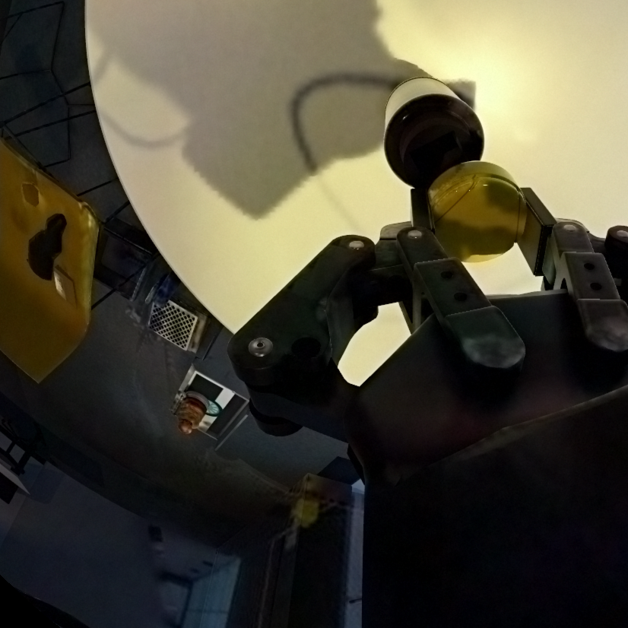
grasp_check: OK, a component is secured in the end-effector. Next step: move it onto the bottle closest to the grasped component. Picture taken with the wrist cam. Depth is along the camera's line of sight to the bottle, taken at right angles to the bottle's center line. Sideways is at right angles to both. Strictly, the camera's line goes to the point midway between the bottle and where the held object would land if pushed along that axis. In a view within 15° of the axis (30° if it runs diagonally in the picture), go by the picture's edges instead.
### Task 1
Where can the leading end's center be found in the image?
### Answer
(472, 203)

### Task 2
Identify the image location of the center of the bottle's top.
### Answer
(442, 162)

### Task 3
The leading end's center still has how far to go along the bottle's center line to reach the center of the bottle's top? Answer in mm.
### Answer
10.8 mm

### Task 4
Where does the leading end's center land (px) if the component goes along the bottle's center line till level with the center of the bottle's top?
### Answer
(468, 193)

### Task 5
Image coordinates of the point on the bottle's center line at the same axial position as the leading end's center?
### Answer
(445, 171)

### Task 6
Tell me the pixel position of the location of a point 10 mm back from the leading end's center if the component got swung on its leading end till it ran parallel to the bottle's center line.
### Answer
(477, 213)

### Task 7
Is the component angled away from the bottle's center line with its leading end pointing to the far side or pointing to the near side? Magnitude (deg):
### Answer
near side, 9°

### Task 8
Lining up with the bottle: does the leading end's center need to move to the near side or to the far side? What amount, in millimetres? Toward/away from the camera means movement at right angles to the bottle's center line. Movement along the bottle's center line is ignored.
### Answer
near side, 17.9 mm

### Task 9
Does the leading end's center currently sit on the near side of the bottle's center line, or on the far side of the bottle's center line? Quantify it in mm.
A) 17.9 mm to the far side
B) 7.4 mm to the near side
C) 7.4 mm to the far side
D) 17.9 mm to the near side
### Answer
A
